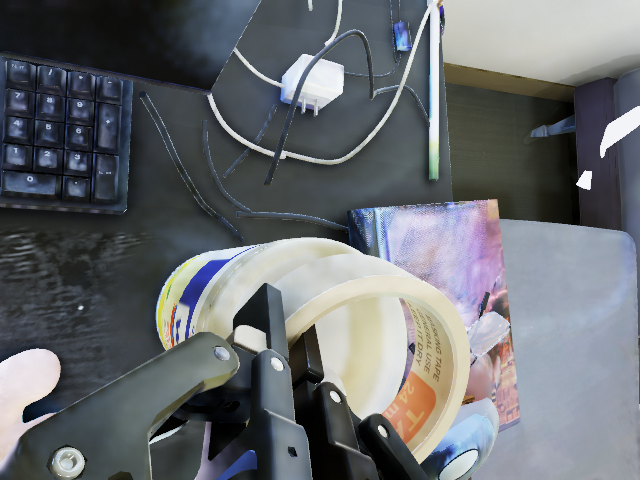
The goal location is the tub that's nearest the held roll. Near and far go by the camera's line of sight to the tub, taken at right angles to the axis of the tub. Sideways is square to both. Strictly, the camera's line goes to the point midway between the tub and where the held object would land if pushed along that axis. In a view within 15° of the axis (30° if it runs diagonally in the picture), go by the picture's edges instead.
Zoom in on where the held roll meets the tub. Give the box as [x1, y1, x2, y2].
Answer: [80, 100, 460, 480]
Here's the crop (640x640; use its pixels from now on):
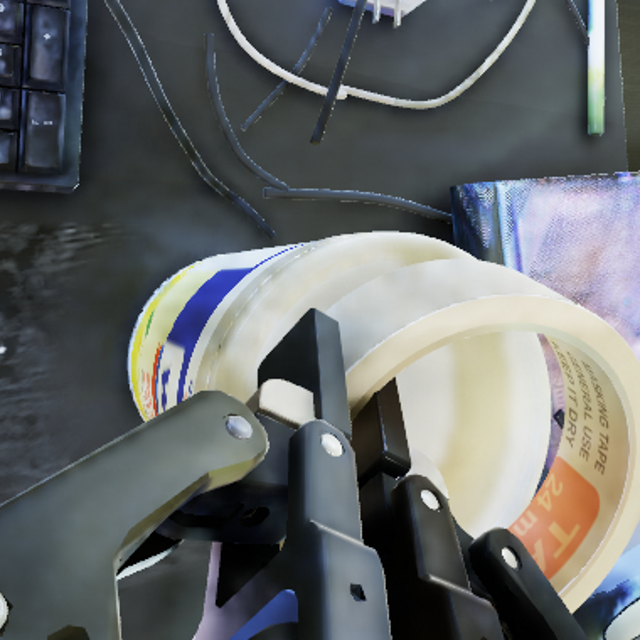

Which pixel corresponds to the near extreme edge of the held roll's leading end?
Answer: [268, 378]

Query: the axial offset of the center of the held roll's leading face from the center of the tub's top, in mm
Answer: 20.7 mm

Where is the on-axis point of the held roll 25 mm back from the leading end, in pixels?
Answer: [476, 488]

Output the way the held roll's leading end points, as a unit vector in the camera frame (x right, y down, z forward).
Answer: [-0.36, -0.23, 0.91]

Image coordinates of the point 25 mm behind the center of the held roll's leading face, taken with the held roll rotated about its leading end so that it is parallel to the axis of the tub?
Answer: [483, 457]

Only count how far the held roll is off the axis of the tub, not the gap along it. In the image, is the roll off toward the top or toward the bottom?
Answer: Bottom

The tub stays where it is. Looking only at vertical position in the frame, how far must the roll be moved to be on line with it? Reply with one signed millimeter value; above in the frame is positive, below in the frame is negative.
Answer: +1.1 mm

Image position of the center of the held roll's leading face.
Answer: [434, 438]

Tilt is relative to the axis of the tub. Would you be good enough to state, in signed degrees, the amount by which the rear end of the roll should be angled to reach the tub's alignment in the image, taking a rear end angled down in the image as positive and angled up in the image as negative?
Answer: -16°

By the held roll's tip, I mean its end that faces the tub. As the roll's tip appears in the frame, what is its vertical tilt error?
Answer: Tip tilted up

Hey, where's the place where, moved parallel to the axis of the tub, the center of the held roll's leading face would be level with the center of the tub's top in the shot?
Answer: [400, 425]
